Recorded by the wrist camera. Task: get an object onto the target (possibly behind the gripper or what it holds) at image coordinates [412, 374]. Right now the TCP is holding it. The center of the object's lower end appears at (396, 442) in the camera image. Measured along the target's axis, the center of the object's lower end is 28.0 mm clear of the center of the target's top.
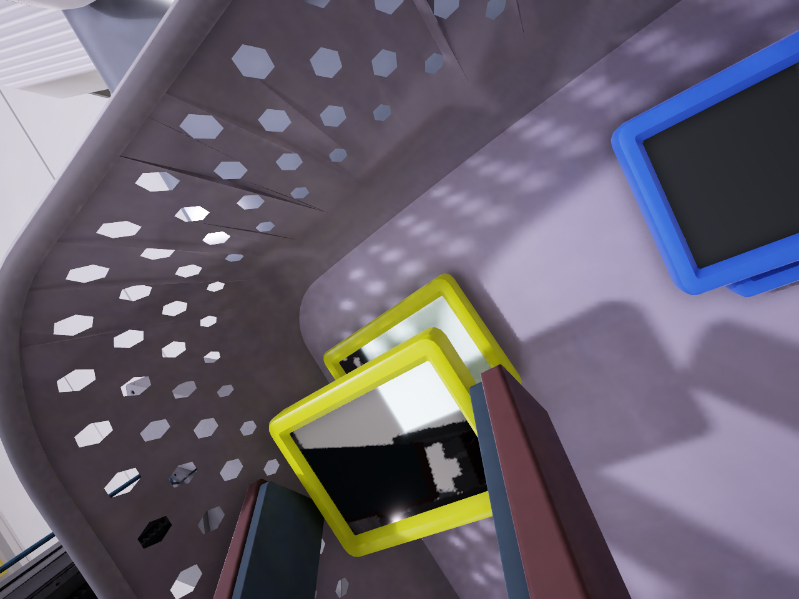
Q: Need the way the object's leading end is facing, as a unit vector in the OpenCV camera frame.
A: [0.32, -0.22, 0.92]
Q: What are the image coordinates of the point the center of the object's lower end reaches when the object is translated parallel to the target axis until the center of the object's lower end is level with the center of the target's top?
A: (426, 392)
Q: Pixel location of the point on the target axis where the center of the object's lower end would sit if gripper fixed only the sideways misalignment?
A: (378, 419)
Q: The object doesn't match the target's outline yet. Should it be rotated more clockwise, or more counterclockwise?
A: It should be rotated more counterclockwise.
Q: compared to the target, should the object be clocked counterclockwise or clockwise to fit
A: counterclockwise
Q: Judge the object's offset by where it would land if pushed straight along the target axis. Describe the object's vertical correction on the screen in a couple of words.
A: Move it up
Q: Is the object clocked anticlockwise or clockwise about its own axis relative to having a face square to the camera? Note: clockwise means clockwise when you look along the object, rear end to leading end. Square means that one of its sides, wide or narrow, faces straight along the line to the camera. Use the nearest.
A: clockwise
